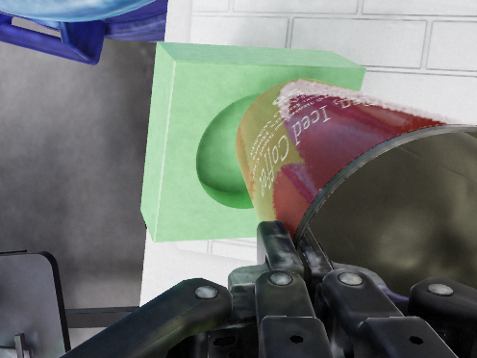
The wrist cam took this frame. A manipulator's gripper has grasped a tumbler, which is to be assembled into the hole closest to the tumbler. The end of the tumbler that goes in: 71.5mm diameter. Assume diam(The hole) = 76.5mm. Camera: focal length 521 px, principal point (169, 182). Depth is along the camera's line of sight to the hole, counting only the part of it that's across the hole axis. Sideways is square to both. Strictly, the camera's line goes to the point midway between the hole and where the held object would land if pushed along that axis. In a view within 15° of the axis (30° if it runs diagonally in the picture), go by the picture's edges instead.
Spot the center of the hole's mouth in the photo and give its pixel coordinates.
(257, 154)
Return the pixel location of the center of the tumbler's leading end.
(297, 141)
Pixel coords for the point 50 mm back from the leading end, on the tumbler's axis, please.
(328, 170)
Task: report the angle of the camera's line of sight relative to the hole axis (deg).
35 degrees
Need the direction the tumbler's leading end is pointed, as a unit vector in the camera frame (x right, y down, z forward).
[-0.06, -0.34, 0.94]
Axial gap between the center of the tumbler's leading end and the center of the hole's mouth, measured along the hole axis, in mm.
23.8 mm
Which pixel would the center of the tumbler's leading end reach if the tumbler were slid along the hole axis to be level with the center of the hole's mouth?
(278, 124)
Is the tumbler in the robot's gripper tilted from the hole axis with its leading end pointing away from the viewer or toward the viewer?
away
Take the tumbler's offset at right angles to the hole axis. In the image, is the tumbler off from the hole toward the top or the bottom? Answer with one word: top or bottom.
top
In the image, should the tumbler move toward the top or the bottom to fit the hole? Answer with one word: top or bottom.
bottom
